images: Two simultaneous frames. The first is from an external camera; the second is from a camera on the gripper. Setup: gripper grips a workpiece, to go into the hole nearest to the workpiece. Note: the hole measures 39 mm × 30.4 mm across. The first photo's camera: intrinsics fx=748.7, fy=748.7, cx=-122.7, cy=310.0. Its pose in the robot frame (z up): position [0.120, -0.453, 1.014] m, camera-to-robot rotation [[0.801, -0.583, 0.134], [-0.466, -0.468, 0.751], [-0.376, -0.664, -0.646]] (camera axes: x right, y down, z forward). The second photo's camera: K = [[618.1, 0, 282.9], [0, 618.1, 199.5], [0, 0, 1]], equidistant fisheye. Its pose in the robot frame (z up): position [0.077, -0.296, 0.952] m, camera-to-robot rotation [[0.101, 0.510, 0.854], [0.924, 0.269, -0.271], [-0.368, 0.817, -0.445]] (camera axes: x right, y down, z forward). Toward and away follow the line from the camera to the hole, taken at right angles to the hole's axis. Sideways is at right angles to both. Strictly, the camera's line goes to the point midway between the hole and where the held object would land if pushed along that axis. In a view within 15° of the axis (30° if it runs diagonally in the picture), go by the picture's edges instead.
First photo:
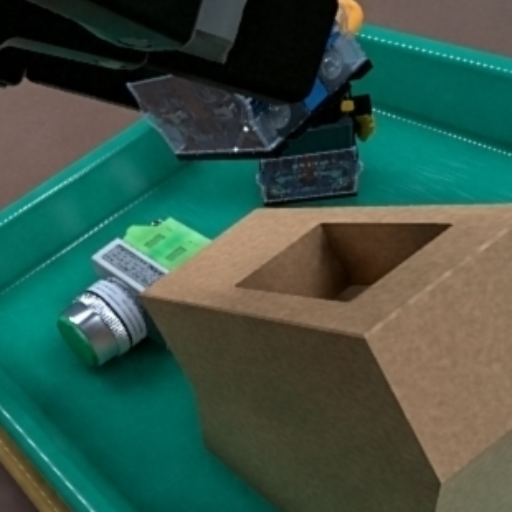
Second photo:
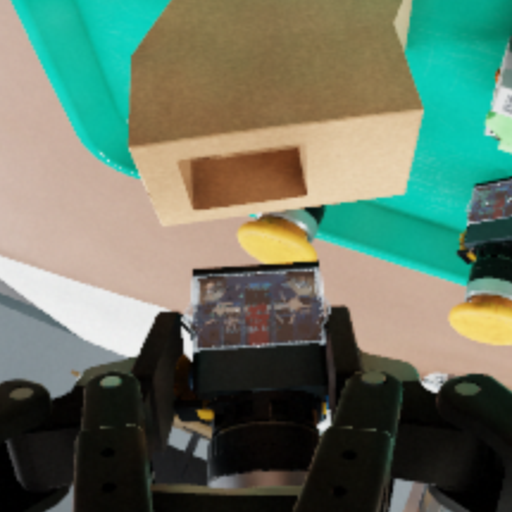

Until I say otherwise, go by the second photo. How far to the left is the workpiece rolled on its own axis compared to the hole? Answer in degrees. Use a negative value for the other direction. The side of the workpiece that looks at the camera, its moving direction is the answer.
-0.9
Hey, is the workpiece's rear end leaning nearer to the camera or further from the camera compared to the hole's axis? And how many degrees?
8.6 degrees nearer
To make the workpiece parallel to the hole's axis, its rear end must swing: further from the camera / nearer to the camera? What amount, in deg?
8.6 degrees further
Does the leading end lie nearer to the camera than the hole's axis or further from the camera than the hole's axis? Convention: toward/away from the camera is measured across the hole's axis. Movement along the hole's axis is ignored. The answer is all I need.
Further
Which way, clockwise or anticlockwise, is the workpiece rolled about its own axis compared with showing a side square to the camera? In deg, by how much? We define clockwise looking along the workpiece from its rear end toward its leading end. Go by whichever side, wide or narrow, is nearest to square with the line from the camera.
3.0 degrees anticlockwise
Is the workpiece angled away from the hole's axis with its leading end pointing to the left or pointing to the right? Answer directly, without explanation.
Right
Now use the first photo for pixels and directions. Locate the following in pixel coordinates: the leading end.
(267, 119)
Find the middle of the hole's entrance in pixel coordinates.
(333, 258)
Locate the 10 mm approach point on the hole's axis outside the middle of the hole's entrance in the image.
(315, 223)
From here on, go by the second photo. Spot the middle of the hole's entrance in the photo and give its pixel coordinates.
(245, 179)
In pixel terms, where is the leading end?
(259, 291)
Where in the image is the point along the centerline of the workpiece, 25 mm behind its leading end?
(262, 370)
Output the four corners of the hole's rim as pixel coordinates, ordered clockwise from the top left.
(176, 160), (306, 143), (307, 196), (193, 211)
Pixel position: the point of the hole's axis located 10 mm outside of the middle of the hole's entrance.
(248, 206)
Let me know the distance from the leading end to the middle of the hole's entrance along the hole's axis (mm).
38
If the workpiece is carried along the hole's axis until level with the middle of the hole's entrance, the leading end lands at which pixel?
(246, 182)
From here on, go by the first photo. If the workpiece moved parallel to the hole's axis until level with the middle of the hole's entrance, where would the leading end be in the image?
(338, 254)
